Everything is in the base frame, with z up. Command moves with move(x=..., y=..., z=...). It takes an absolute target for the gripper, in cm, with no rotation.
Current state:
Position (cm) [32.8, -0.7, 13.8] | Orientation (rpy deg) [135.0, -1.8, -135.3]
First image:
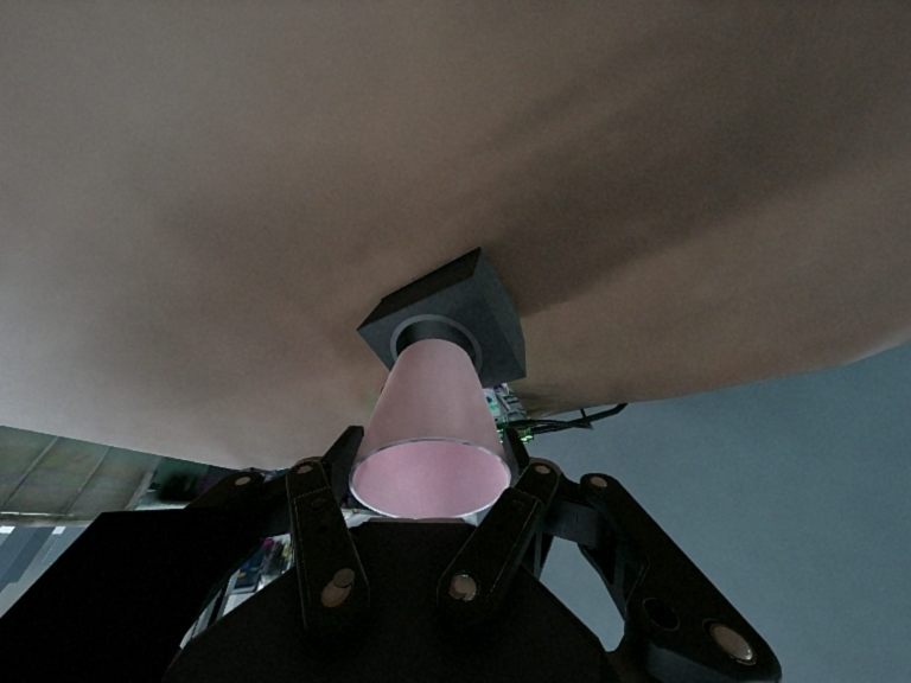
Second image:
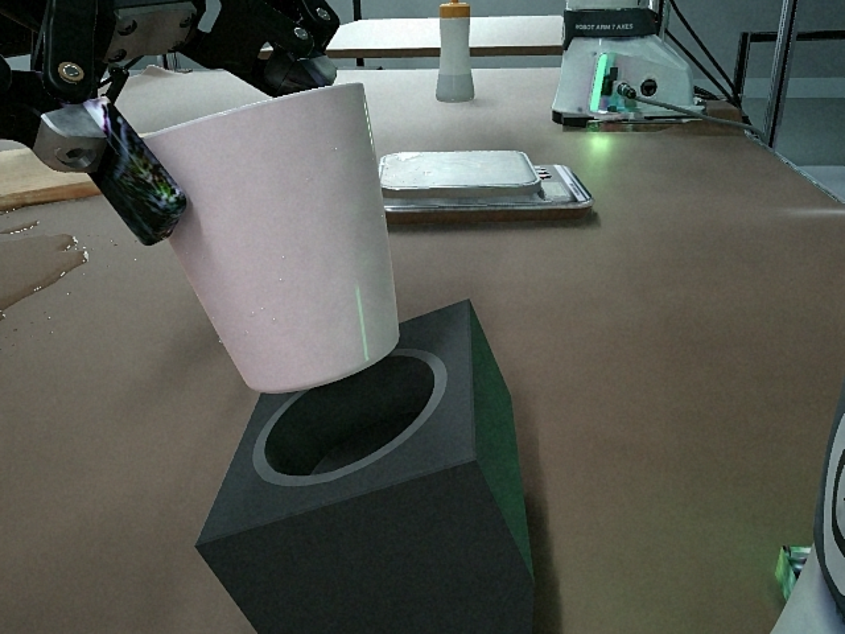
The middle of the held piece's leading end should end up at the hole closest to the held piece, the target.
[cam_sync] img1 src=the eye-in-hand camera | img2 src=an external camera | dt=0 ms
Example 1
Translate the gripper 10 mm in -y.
move(x=32.8, y=-1.7, z=13.8)
